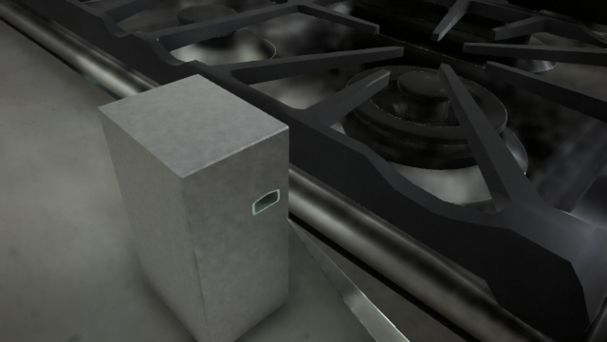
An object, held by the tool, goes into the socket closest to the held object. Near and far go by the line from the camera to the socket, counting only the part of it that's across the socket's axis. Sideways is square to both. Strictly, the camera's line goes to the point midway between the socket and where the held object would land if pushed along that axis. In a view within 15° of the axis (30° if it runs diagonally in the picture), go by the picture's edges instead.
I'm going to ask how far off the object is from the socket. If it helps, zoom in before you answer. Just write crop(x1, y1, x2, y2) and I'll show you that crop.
crop(210, 170, 340, 300)
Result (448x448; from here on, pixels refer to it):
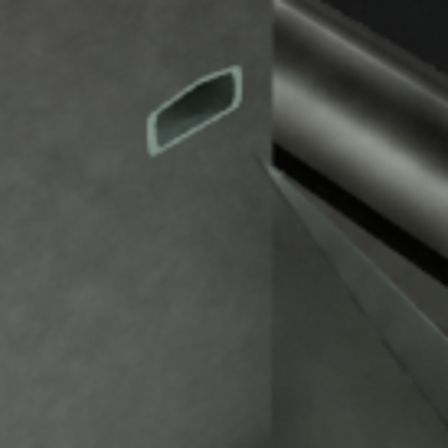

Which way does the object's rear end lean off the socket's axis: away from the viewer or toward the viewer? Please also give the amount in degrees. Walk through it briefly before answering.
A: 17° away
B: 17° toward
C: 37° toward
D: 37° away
If it were straight, the object would be seen about 56° from end-on
It's seen about 73° from end-on
Its rear end leans 73 - 56 = 17° away from the viewer, so its leading end points toward the viewer
Answer: A

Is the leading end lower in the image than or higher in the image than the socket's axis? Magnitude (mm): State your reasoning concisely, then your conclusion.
Leading end at (252, 153), socket at (195, 106)
Gap along the axis ≈ 7.6 mm
Pushed straight in, it lands at (194, 110)
Its miss has a component of 3.5 px toward the bottom of the picture
Scale that way ≈ 11.5 px/mm
Offset = 3.5 / 11.5 = 0.3 mm
Answer: Lower, 0.3 mm

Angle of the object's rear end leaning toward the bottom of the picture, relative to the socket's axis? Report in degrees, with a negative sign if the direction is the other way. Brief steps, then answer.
Leading end at (252, 153)
20 mm back along its center line: (409, 331)
If it were straight, that would be at (425, 281)
The difference has a component of 50.4 px toward the bottom of the picture
At about 12.77 px/mm, that's 50.4 / 12.77 = 3.9 mm
Its rear end leans asin(3.9 / 20) = 11° that way, so its leading end points toward the top of the picture
Answer: +11
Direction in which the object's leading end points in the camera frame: [-0.65, -0.68, 0.34]
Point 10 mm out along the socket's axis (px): (272, 164)
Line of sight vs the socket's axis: 54°
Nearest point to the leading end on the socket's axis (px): (253, 149)
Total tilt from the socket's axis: 19°
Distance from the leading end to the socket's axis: 0.3 mm
